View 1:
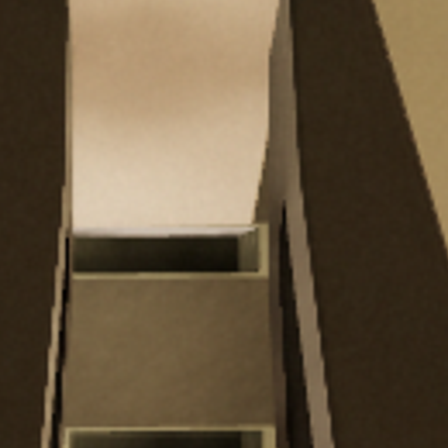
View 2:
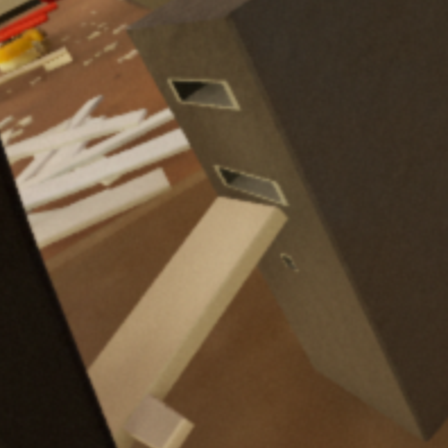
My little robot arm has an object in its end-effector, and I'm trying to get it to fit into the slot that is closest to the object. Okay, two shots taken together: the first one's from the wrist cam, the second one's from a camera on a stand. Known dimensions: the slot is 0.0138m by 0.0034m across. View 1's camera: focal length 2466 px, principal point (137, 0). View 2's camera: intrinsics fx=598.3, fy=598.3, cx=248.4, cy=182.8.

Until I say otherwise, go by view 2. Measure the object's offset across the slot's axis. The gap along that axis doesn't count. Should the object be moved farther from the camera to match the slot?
No
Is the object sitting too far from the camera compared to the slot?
Yes
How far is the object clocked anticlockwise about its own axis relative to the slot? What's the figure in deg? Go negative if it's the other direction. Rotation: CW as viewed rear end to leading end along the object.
-1
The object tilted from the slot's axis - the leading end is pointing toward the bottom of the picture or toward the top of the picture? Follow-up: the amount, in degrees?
14 degrees up
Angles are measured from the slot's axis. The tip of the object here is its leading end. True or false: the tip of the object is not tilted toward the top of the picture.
False
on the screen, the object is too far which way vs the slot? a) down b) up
a
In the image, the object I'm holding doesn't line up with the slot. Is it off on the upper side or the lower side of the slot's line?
lower
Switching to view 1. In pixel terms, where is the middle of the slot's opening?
(164, 250)
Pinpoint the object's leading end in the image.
(161, 209)
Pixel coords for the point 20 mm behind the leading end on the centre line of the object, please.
(163, 116)
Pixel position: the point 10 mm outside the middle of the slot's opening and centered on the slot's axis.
(181, 242)
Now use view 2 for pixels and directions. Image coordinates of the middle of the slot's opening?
(248, 183)
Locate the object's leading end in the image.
(251, 205)
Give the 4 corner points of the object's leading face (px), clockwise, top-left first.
(218, 194), (277, 206), (288, 218), (229, 205)
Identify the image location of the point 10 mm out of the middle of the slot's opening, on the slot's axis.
(192, 228)
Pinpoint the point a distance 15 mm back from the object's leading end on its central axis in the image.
(187, 295)
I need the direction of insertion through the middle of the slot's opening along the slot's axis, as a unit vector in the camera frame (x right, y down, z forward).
[0.73, -0.58, 0.37]
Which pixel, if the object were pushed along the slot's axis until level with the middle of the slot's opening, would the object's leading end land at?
(257, 200)
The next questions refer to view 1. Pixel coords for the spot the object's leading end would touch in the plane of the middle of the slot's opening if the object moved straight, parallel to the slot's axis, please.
(160, 210)
